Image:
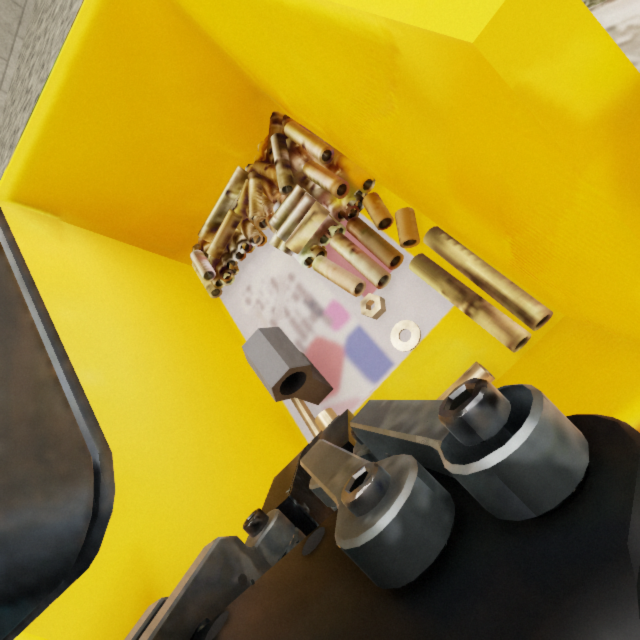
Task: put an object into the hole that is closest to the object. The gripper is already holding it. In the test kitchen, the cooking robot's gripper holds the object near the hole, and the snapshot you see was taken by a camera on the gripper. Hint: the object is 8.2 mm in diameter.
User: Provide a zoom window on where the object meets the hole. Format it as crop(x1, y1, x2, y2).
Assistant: crop(250, 340, 350, 440)
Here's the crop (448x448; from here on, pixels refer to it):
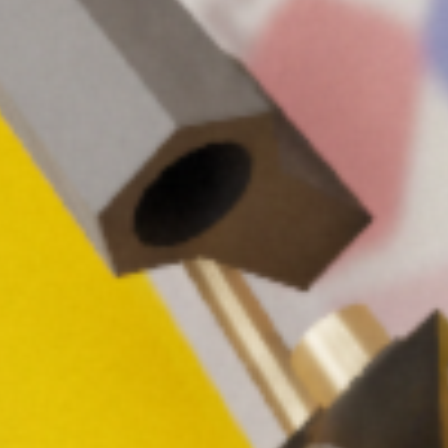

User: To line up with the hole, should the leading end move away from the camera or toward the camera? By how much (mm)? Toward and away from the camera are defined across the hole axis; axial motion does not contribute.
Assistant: toward, 8.0 mm

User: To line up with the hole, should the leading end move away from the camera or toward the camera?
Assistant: toward

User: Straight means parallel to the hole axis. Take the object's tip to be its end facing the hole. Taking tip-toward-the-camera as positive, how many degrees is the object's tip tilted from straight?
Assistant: 5 degrees

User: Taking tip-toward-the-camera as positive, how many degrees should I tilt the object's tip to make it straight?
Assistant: -5 degrees

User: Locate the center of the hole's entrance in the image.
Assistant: [193, 195]

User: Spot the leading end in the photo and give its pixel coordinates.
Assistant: [329, 336]

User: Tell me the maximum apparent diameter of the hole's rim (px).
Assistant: 143 px

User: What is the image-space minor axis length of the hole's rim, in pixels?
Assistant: 75 px

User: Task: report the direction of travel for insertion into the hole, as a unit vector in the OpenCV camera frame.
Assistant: [-0.56, -0.58, 0.60]

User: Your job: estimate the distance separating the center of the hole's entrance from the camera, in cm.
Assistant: 15.5 cm

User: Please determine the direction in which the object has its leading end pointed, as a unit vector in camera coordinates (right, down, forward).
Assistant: [-0.57, -0.64, 0.52]

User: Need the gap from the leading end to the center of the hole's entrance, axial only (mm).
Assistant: 14.9 mm

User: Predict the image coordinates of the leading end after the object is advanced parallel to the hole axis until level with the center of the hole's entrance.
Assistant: [237, 219]
